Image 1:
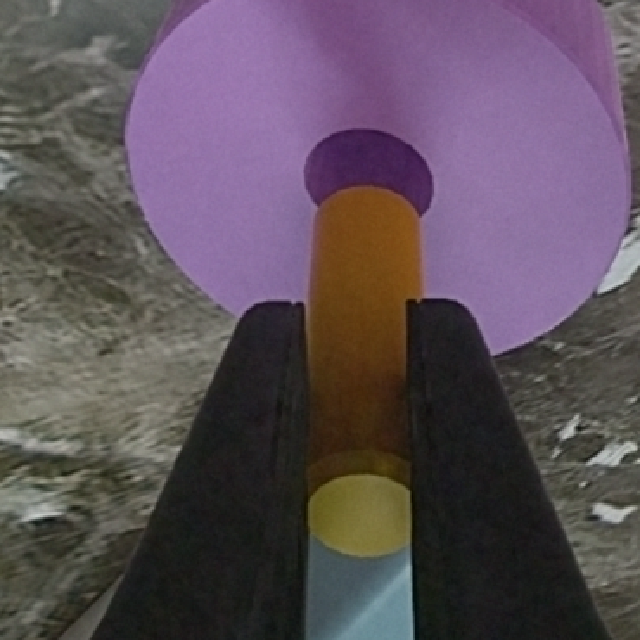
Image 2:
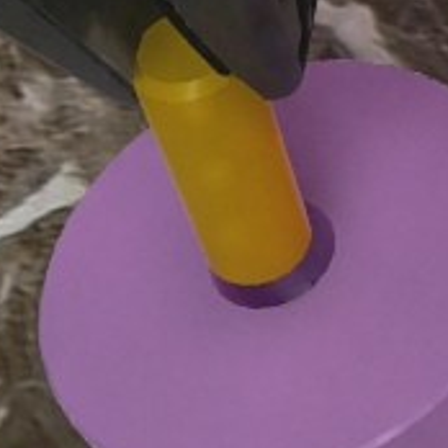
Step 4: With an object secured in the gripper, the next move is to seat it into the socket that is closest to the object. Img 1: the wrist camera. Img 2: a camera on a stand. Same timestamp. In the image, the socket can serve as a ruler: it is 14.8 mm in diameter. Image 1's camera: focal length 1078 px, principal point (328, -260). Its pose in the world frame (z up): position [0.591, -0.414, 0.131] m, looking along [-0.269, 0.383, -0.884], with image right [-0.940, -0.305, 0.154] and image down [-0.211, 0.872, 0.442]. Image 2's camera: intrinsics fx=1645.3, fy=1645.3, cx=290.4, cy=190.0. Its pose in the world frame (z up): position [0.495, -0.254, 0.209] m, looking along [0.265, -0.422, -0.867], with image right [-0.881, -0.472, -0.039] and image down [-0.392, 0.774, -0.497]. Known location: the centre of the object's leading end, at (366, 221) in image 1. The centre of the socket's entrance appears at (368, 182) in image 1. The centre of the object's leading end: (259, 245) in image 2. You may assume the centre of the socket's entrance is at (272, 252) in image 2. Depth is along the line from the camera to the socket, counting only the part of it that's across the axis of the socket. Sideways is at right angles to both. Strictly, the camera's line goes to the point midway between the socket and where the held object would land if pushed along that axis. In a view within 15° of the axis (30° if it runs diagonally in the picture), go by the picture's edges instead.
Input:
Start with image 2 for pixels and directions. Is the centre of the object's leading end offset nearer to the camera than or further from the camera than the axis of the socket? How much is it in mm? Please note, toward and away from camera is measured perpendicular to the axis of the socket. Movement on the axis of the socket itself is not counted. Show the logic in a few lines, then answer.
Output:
Image 2: leading end at (259, 245), socket at (272, 252)
Image 1: leading end at (366, 221), socket at (368, 182)
Let g be the gap along the axis, d the offset away from image 2's camera, and s the offset to the right in image 2
s ≈ -0.8 mm
In image 2 it looks 1.3 mm out along the axis: 0.66 g + 0.75 d = 1.3
In image 1 it looks 4.0 mm out along the axis: 0.69 g - 0.53 d - 0.5 s = 4.0
Solving: g = 3.9 mm, d = -1.7 mm
=> Nearer, 1.7 mm
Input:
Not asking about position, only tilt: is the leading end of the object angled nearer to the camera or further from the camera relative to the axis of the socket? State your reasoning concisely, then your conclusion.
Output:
If it were straight, the object would be seen about 42° from end-on
It's seen about 39° from end-on
Its tail end leans 42 - 39 = 3° nearer to the camera, so its leading end points further from the camera
=> Further
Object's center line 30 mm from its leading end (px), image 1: (364, 491)
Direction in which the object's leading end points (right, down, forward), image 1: [0.04, -0.33, 0.94]
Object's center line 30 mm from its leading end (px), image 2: (190, 60)
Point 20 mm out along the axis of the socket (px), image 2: (207, 141)
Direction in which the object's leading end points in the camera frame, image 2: [0.20, 0.61, 0.76]
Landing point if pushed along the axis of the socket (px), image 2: (271, 266)
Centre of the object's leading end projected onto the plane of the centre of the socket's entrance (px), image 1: (371, 195)
